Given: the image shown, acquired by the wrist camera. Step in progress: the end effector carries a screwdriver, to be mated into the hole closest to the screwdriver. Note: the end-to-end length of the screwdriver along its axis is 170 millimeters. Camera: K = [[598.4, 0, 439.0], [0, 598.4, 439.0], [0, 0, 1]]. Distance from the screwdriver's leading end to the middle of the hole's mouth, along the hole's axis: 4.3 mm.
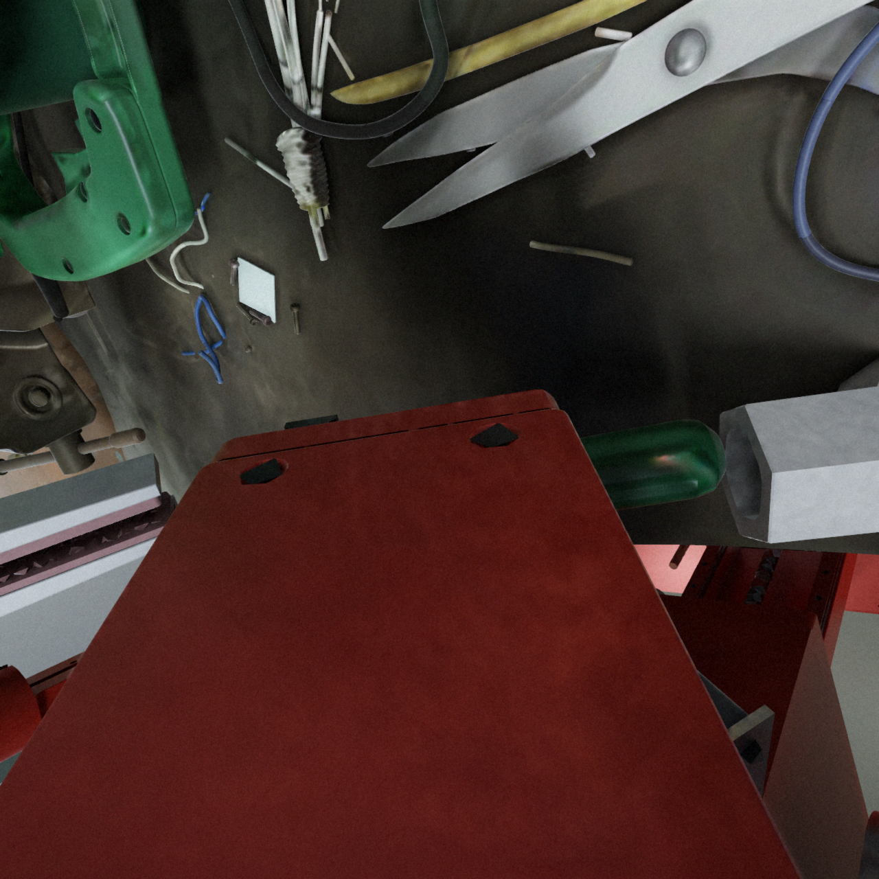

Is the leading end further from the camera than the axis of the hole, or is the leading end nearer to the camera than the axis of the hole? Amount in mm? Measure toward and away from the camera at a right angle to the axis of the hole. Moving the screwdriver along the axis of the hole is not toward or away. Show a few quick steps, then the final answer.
Leading end at [719, 453], hole at [742, 473]
Gap along the axis ≈ 4.3 mm
Pushed straight in, it lands at [733, 451]
Its miss has a component of 4.6 px further from the camera
Scale that way ≈ 1.07 px/mm
Offset = 4.6 / 1.07 = 4.3 mm
Answer: 4.3 mm further
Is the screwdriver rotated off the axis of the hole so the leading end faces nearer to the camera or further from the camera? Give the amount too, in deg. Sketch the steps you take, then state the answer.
If it were straight, the screwdriver would be seen about 73° from end-on
It's seen about 69° from end-on
Its tail end leans 73 - 69 = 4° nearer to the camera, so its leading end points further from the camera
Answer: 4° further
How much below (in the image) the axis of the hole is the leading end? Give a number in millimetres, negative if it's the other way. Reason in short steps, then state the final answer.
Leading end at [719, 453], hole at [742, 473]
Gap along the axis ≈ 4.3 mm
Pushed straight in, it lands at [733, 451]
Its miss has a component of 22.9 px toward the top of the picture
Scale that way ≈ 3.11 px/mm
Offset = 22.9 / 3.11 = 7.4 mm
Answer: -7.4
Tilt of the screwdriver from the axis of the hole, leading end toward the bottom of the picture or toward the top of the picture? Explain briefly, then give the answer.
Leading end at [719, 453]
30 mm back along its center line: [628, 468]
If it were straight, that would be at [626, 465]
The difference has a component of 3.5 px toward the bottom of the picture
At about 3.01 px/mm, that's 3.5 / 3.01 = 1.2 mm
Its tail end leans asin(1.2 / 30) = 2° that way, so its leading end points toward the top of the picture
Answer: Up
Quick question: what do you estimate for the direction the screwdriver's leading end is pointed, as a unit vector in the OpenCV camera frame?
[0.98, -0.17, -0.07]
